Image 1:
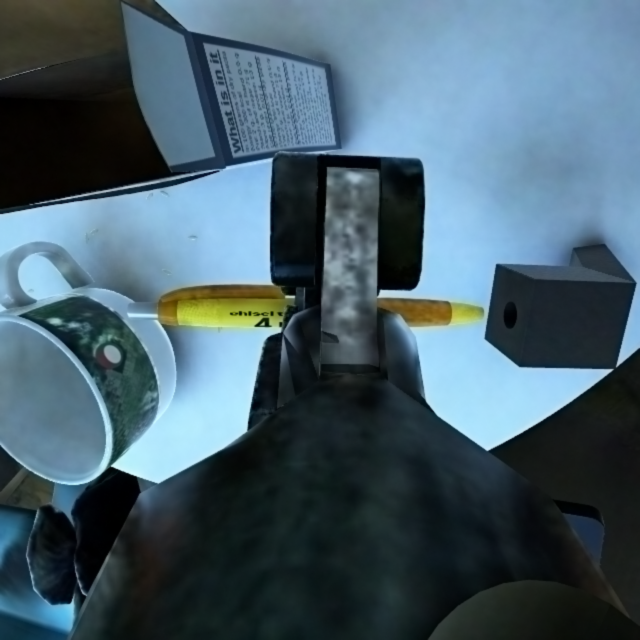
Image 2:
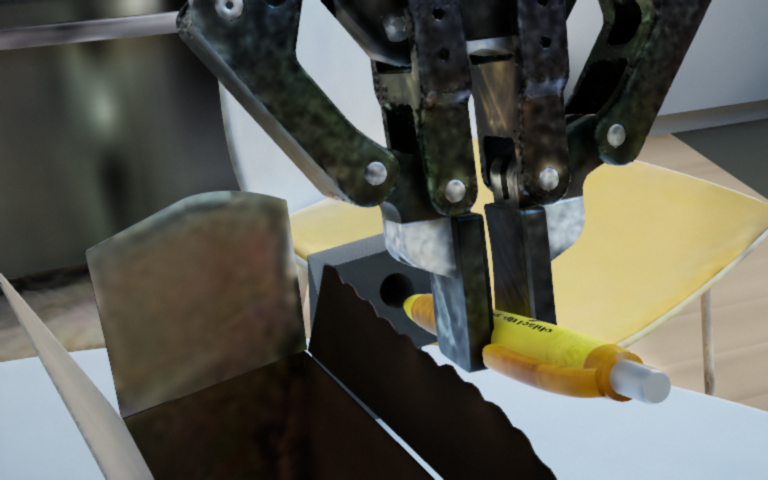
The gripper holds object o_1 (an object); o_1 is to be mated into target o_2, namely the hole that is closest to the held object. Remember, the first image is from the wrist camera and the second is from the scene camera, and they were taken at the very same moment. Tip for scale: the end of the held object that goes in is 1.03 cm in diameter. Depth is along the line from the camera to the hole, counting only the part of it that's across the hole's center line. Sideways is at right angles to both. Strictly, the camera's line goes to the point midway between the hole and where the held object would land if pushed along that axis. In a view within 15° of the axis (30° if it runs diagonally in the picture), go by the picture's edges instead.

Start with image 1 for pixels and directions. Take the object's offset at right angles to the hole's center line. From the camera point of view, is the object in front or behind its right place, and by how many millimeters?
Behind, 4 mm
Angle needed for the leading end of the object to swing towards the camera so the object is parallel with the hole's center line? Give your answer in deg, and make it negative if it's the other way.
1
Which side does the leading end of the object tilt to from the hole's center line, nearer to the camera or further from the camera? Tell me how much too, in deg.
Further, 1°
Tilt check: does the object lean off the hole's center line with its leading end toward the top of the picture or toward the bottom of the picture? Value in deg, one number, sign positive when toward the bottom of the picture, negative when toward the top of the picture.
-1
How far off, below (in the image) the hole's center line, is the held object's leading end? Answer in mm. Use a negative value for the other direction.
0
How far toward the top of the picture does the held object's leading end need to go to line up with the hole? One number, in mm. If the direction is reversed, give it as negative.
0
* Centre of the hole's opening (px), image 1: (510, 315)
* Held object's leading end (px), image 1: (482, 313)
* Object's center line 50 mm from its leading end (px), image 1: (361, 312)
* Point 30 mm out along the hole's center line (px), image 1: (436, 313)
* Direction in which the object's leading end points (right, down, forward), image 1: [1.00, 0.00, 0.09]
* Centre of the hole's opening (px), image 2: (397, 290)
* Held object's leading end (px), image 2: (411, 305)
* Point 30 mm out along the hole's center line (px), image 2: (427, 303)
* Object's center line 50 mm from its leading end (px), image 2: (472, 325)
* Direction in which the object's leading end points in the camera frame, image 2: [-0.30, -0.05, 0.95]
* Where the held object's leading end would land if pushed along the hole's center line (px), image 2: (401, 301)
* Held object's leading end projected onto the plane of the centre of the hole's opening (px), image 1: (505, 314)
